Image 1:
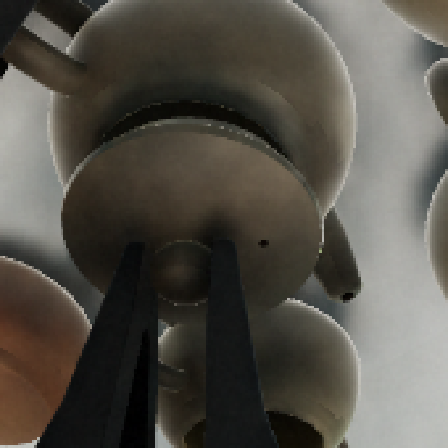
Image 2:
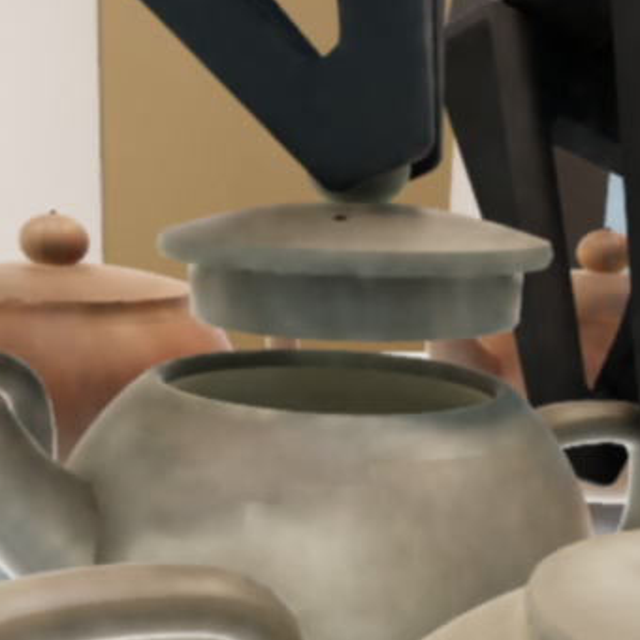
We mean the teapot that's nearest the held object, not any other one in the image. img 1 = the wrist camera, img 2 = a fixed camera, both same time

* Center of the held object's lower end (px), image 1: (194, 204)
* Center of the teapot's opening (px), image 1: (191, 192)
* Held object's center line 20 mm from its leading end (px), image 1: (185, 275)
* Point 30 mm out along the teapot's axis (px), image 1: (177, 291)
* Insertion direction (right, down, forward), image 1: [0.04, -0.66, 0.75]
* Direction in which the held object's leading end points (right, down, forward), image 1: [0.04, -0.68, 0.73]
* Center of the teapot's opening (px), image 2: (332, 380)
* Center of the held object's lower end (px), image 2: (356, 319)
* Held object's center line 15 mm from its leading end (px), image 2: (357, 203)
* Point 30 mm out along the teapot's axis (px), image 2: (339, 152)
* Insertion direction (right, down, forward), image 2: [-0.06, 0.95, 0.31]
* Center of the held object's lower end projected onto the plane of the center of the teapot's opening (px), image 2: (353, 385)
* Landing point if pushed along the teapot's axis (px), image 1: (198, 178)
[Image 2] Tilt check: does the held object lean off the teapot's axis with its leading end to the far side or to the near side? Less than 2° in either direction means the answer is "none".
none
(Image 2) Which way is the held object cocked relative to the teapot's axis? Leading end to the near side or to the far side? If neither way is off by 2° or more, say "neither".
neither
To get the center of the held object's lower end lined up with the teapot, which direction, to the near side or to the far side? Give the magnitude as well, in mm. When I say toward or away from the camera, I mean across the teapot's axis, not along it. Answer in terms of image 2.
Far side, 2.8 mm
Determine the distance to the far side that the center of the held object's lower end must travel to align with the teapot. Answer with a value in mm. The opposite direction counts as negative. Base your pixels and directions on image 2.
2.8
